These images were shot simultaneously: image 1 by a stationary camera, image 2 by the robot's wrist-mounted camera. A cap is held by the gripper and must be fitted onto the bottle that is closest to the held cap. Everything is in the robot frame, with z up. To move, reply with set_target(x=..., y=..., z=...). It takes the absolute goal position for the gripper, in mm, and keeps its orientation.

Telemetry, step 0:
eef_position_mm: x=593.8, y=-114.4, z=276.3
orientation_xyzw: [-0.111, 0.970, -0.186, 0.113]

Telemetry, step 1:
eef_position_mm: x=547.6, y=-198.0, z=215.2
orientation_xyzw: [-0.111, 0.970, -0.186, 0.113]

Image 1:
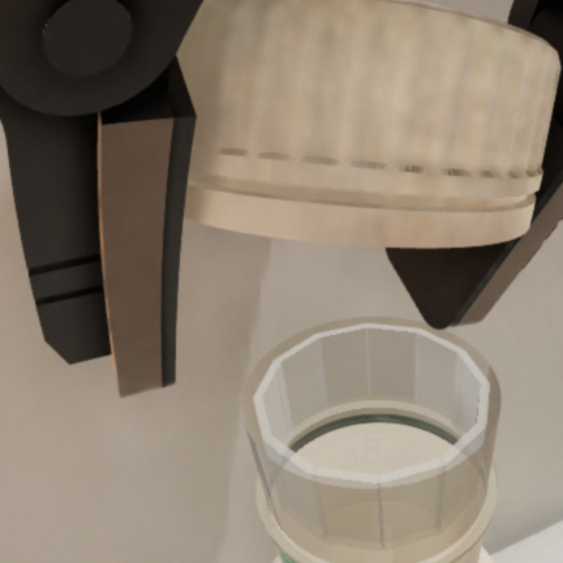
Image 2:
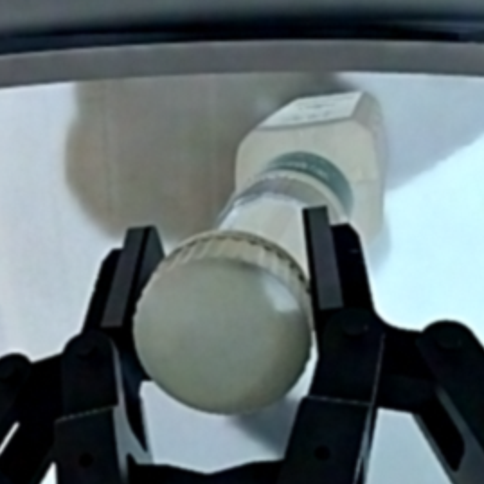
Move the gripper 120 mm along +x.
set_target(x=667.6, y=-198.0, z=215.2)
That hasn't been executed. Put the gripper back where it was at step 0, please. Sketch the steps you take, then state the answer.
Now at x=547.6, y=-198.0, z=215.2
Move by x=46.2, y=83.6, z=61.1
x: 547.6 + 46.2 = 593.8
y: -198.0 + 83.6 = -114.4
z: 215.2 + 61.1 = 276.3
Answer: set_target(x=593.8, y=-114.4, z=276.3)
